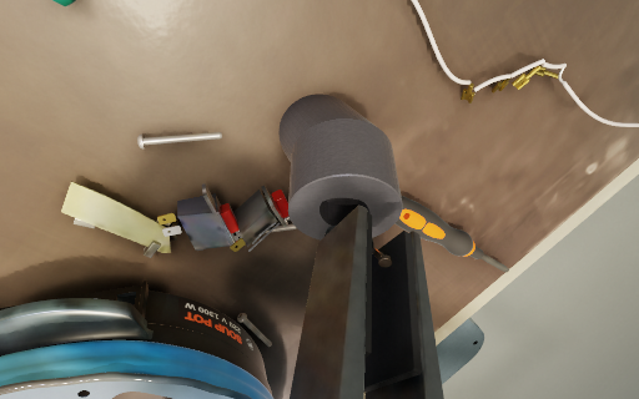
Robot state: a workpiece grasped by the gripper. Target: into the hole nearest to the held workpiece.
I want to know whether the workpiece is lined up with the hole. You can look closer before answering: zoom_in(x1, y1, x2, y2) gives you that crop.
zoom_in(280, 150, 410, 280)
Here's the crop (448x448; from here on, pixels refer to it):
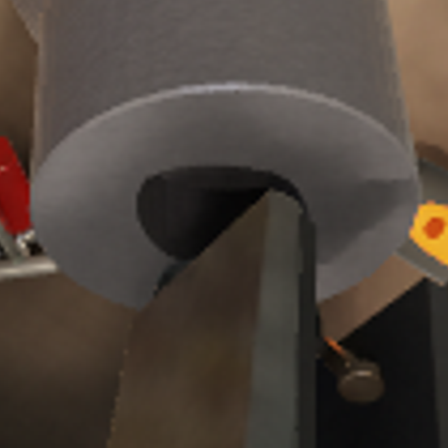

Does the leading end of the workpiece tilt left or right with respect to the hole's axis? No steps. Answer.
Right

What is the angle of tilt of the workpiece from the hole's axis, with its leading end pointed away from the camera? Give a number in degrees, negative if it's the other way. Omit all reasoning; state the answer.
11

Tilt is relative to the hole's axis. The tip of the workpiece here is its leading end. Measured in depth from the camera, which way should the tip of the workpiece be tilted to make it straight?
Toward the camera

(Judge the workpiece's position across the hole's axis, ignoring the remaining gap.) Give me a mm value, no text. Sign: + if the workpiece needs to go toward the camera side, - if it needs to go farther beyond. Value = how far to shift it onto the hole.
4.1

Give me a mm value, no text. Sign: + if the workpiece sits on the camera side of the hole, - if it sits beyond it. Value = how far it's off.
-4.1
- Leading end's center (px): (238, 316)
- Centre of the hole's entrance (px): (224, 218)
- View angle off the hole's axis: 54°
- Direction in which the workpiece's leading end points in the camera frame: [0.08, -0.66, 0.75]
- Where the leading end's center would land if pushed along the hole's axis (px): (233, 235)
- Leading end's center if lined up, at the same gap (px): (228, 299)
